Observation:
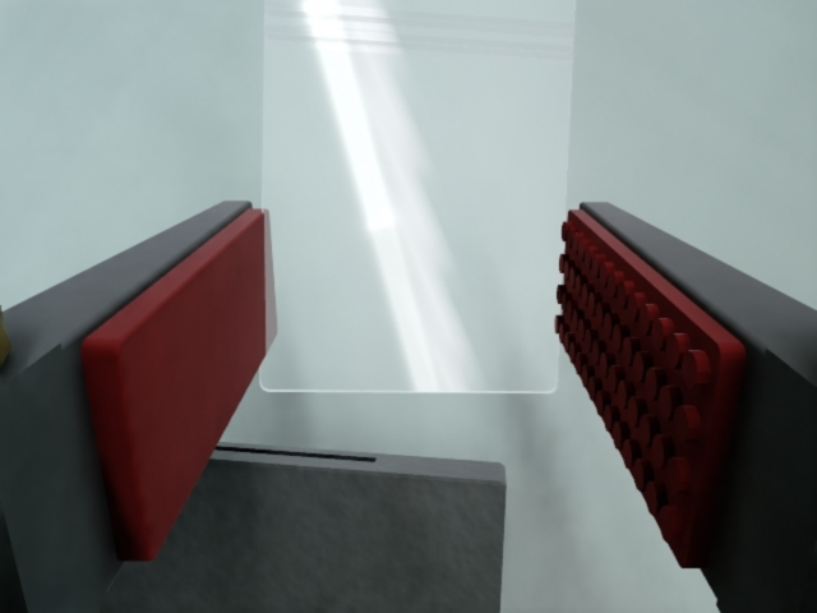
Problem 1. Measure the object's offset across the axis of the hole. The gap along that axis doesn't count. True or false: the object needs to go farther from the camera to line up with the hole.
True
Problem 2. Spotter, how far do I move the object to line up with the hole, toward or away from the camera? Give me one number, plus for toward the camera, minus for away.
-7.5 mm
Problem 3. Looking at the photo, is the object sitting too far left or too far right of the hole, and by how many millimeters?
Too far right, 28.8 mm
